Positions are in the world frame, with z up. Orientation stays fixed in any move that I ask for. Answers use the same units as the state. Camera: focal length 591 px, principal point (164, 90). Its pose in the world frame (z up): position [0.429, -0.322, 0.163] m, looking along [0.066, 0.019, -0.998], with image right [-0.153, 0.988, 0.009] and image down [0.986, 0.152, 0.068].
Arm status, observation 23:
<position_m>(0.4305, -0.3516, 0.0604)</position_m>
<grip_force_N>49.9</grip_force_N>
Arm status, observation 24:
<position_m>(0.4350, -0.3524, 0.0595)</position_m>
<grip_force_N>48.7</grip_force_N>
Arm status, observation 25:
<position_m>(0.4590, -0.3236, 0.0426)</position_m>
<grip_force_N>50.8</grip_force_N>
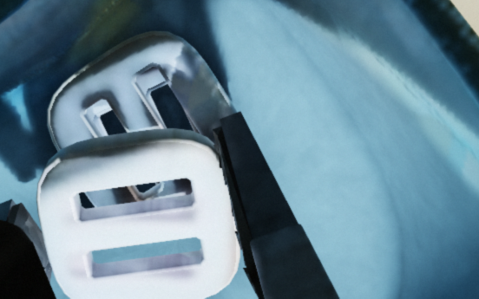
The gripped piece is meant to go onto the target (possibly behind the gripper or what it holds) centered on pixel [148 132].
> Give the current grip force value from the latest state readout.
50.8 N
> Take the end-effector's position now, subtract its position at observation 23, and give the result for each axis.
(0.0285, 0.0280, -0.0178)
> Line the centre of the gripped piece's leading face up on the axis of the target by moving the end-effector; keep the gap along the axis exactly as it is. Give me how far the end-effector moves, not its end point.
(-0.0171, -0.0011, 0.0000)
